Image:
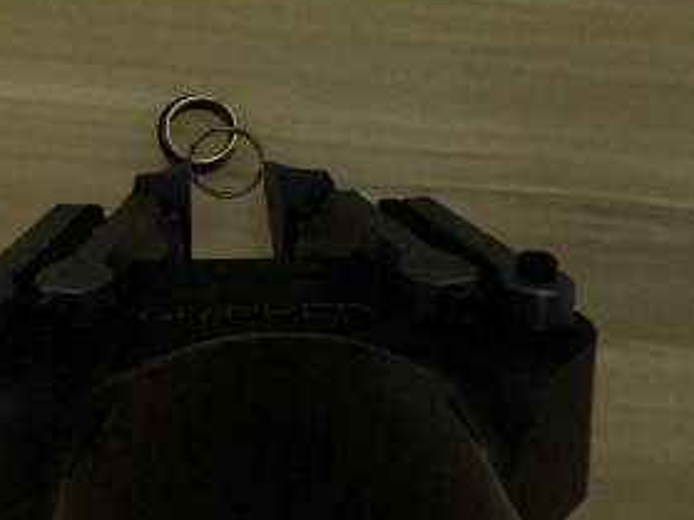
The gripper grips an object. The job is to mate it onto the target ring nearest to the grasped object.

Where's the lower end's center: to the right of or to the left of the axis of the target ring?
Right
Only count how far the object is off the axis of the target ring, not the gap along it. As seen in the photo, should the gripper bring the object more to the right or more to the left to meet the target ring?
It should bring it more to the left.
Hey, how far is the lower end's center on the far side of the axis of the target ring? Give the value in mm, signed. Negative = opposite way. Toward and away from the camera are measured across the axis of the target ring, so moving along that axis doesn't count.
-14.0
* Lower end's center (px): (225, 163)
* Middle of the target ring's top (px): (201, 127)
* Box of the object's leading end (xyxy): [187, 129, 264, 199]
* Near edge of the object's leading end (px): (226, 199)
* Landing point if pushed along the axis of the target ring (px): (225, 173)
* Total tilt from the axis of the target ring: 3 deg
